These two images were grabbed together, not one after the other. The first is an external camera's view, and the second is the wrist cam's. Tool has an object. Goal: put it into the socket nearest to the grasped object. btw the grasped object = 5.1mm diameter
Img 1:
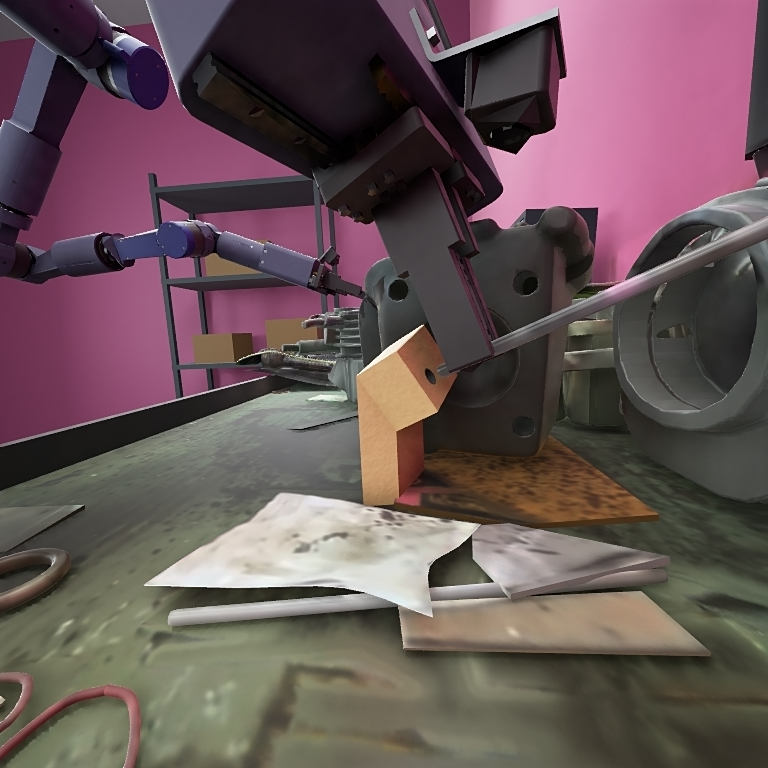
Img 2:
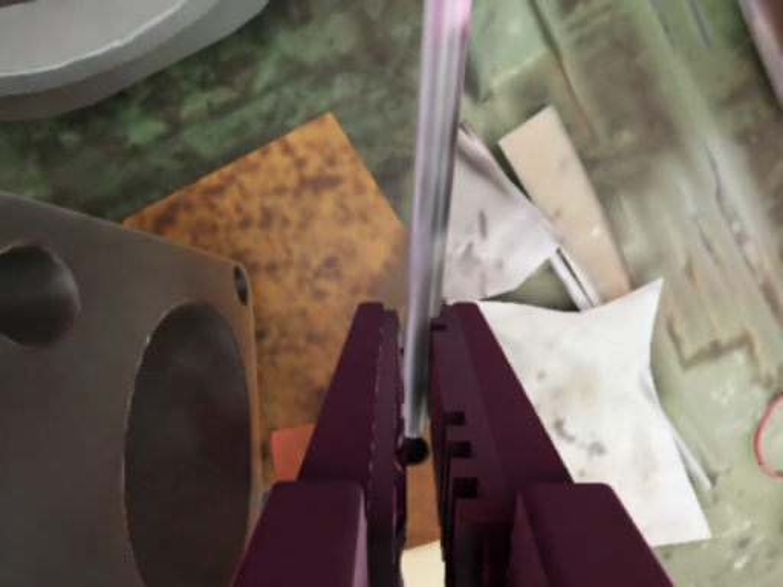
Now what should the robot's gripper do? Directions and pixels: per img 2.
Swing the object's rear end 4° toward the camera, pivoting on its leading end. Then push it straight in.
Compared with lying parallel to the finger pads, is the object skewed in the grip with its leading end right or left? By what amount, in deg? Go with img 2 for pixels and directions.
left, 3°
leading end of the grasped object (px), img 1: (440, 372)
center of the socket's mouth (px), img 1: (430, 376)
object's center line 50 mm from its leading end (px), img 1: (580, 310)
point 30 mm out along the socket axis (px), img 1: (500, 337)
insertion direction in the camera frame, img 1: [-0.73, 0.42, 0.54]
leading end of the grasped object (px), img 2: (413, 428)
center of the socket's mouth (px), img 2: (410, 449)
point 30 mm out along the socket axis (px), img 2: (421, 299)
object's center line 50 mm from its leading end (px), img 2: (439, 102)
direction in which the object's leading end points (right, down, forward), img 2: [-0.04, 0.90, 0.43]
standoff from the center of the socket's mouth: 5 mm
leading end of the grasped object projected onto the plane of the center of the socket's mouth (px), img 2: (411, 446)
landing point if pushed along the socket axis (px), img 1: (430, 377)
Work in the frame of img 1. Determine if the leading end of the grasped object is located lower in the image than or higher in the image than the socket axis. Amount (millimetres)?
0 mm
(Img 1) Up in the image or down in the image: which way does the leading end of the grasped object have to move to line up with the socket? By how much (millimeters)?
0 mm
